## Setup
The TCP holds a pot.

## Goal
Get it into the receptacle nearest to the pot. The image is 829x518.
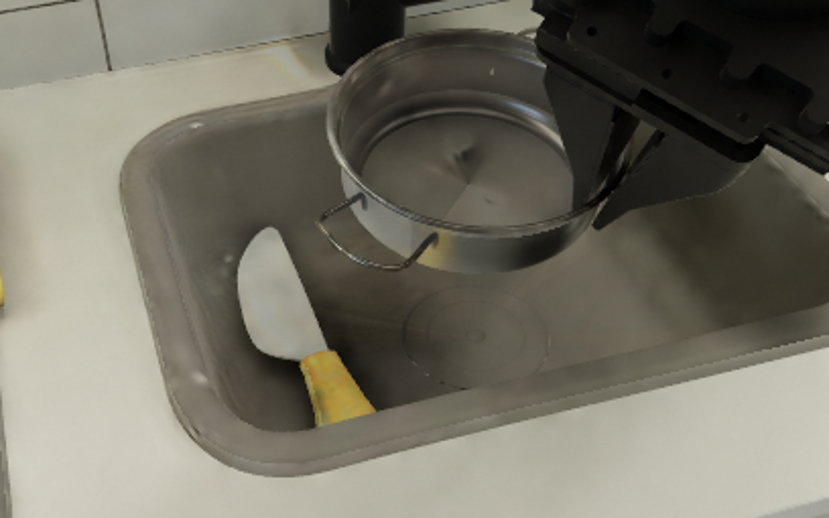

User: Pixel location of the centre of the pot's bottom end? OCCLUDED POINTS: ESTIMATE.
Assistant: [467, 186]
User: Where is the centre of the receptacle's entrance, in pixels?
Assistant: [480, 199]
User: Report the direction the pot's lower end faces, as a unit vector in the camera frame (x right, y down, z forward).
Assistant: [0.00, 0.63, 0.78]
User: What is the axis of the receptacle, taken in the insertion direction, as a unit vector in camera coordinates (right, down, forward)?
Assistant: [0.04, 0.70, 0.71]
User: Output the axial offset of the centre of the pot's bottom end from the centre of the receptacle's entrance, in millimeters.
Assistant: 9.0 mm
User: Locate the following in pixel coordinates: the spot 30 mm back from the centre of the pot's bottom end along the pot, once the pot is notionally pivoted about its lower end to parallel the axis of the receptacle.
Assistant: [474, 114]
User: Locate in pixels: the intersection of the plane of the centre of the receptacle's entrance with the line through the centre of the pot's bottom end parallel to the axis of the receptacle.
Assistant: [465, 207]
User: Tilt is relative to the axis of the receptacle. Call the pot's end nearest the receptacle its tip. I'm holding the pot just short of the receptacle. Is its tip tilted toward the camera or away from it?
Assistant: Away from the camera.
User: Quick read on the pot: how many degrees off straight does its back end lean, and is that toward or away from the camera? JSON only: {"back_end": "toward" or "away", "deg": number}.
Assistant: {"back_end": "toward", "deg": 5}
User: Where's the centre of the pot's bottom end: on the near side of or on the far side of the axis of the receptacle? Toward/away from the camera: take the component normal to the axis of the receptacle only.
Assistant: Near side
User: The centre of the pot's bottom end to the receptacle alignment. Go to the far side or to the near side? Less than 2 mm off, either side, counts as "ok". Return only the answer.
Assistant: Far side
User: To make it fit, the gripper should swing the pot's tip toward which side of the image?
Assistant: Right
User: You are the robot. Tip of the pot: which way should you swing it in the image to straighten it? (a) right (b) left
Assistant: a
